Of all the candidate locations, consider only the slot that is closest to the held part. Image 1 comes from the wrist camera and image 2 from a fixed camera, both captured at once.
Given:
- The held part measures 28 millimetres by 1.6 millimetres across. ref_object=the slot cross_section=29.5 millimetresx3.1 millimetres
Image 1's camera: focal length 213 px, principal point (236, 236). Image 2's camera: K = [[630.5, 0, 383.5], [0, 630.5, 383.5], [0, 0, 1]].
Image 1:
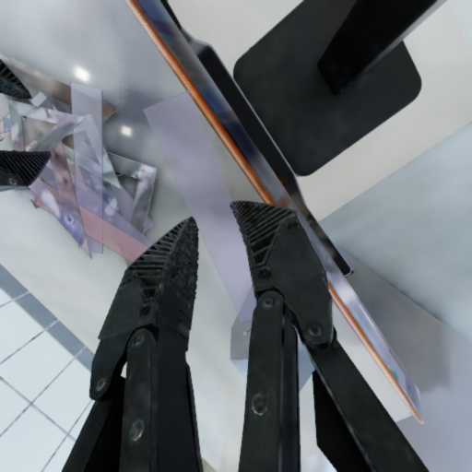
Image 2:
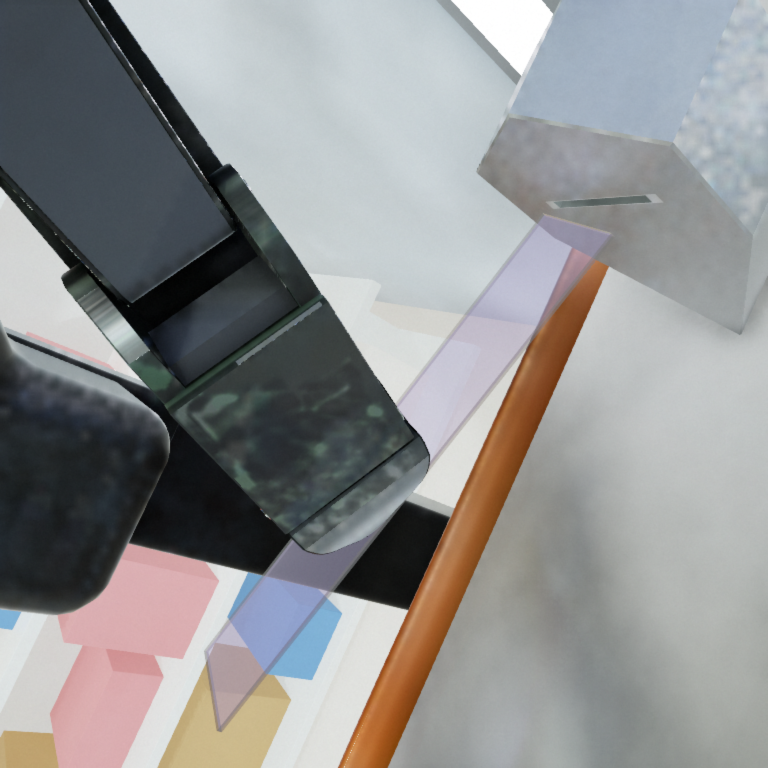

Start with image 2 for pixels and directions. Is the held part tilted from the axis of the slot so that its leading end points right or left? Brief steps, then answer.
Leading end at (576, 224)
50 mm back along its center line: (454, 379)
If it were straight, that would be at (493, 402)
The difference has a component of 46.0 px left
At about 3.94 px/mm, that's 46.0 / 3.94 = 11.7 mm
Its rear end leans asin(11.7 / 50) = 14° that way, so its leading end points right
=> right

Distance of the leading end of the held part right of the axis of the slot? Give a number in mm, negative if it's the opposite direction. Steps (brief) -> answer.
Leading end at (576, 224), slot at (599, 202)
Gap along the axis ≈ 7.4 mm
Pushed straight in, it lands at (588, 198)
Its miss has a component of 11.6 px left
Scale that way ≈ 4.02 px/mm
Offset = 11.6 / 4.02 = 2.9 mm
=> -2.9

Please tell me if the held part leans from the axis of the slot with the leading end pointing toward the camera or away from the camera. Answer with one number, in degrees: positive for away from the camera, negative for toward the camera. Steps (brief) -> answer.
If it were straight, the held part would be seen about 68° from end-on
It's seen about 75° from end-on
Its rear end leans 75 - 68 = 7° away from the camera, so its leading end points toward the camera
=> -7

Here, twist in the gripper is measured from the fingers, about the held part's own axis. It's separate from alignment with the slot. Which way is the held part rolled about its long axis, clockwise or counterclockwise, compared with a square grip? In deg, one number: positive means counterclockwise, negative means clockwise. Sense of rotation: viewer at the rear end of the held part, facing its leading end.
6
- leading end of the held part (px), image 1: (258, 317)
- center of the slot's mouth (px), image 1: (261, 323)
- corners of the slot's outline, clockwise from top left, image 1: (246, 331), (276, 313), (276, 315), (246, 333)
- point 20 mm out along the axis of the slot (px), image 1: (247, 305)
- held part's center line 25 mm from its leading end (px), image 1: (247, 291)
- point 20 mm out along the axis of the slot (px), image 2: (566, 272)
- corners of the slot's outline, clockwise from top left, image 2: (553, 201), (645, 195), (652, 202), (559, 207)
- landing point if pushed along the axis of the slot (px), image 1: (263, 323)

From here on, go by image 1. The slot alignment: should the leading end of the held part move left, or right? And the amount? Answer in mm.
1.3 mm left

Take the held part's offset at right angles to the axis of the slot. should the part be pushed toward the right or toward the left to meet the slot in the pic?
toward the left
